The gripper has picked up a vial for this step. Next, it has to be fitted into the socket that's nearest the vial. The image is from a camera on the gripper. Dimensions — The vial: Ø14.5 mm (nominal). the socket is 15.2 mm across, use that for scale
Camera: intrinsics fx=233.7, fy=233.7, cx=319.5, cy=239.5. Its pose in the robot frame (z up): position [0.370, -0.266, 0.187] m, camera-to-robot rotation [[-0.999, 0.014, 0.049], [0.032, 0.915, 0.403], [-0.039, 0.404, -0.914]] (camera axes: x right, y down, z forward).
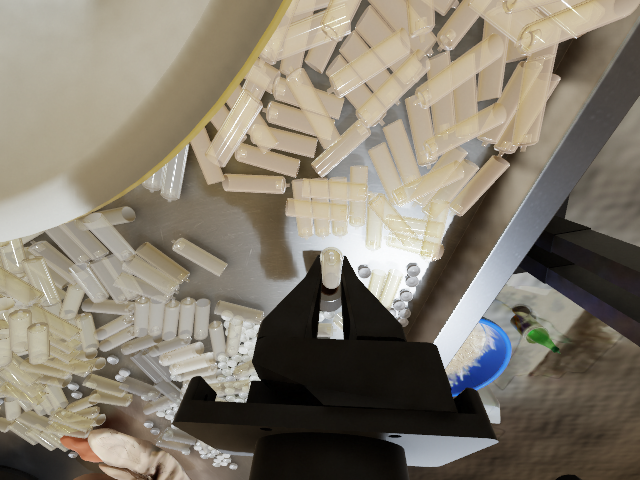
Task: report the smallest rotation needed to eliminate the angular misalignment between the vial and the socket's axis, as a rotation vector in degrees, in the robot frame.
[15, -1, -1]

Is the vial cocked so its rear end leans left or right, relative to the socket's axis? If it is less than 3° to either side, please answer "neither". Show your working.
Leading end at (331, 280)
50 mm back along its center line: (331, 256)
If it were straight, that would be at (332, 237)
The difference has a component of 0.8 px left
At about 1.61 px/mm, that's 0.8 / 1.61 = 0.5 mm
Its rear end leans asin(0.5 / 50) = 1° that way, so its leading end points right
Answer: neither

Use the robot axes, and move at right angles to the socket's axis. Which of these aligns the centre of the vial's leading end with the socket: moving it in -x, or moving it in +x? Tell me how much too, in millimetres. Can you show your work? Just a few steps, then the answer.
Move right ≈ -1.9 mm, along [-1.00, 0.04, 0.02]
Move away from the camera ≈ 6.7 mm, along [-0.03, -0.41, -0.91]
x: -1.9 × -1.0 + 6.7 × -0.03 = 1.7 mm
Answer: +x, 1.7 mm

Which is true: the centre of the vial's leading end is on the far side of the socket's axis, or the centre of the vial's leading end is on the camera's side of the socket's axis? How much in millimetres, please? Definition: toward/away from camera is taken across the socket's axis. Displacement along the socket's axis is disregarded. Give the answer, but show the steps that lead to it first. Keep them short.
Leading end at (331, 280), socket at (328, 287)
Gap along the axis ≈ 22.3 mm
Pushed straight in, it lands at (330, 293)
Its miss has a component of 6.8 px towards the camera
Scale that way ≈ 1.01 px/mm
Offset = 6.8 / 1.01 = 6.7 mm
Answer: camera's side, 6.7 mm

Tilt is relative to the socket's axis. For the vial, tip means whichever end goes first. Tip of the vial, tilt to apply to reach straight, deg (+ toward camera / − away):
16°

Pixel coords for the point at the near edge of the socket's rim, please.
(328, 294)

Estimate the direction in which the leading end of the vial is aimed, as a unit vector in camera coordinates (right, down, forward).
[0.04, 0.44, 0.90]

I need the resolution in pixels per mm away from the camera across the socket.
1.0
